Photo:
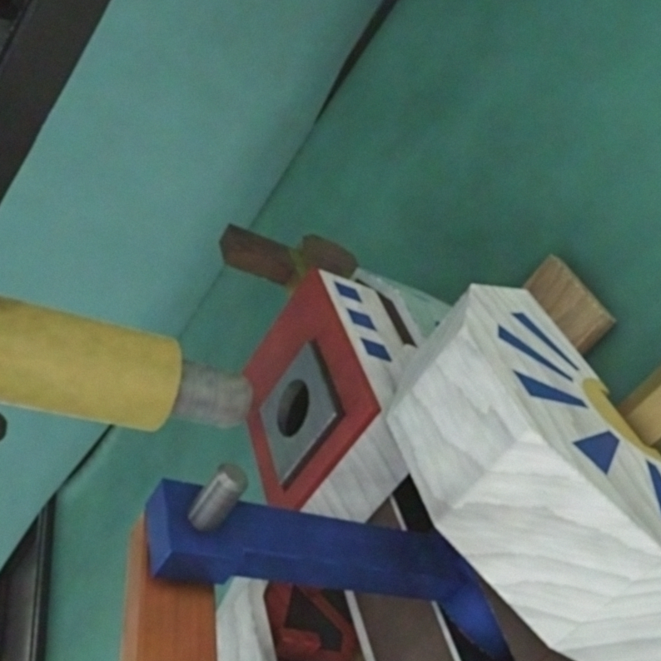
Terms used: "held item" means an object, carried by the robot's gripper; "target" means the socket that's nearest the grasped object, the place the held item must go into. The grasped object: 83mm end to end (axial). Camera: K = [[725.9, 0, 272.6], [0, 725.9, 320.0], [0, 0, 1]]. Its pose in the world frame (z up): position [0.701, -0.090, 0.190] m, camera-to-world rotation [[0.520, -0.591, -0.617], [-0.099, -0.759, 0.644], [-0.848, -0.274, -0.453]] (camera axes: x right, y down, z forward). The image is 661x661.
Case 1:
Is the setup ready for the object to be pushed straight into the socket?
No. Move the object 2 mm up in the image and 5 mm closer to the camera. Then push it straight in.
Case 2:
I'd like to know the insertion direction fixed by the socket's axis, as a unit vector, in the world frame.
[0.00, 0.00, -1.00]
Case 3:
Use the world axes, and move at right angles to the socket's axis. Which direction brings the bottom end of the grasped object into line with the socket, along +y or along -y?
-y
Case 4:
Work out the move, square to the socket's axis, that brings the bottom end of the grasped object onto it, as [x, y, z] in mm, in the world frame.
[4.9, -1.8, 0.0]
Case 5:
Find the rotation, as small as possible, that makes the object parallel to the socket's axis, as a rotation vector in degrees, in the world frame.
[-1, 1, 0]
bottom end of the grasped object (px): (241, 401)
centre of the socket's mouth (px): (292, 408)
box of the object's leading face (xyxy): [228, 376, 253, 427]
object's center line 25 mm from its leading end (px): (145, 380)
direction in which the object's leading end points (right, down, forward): [0.85, 0.24, 0.46]
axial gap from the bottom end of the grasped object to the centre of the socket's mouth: 12 mm
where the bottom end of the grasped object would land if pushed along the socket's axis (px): (281, 412)
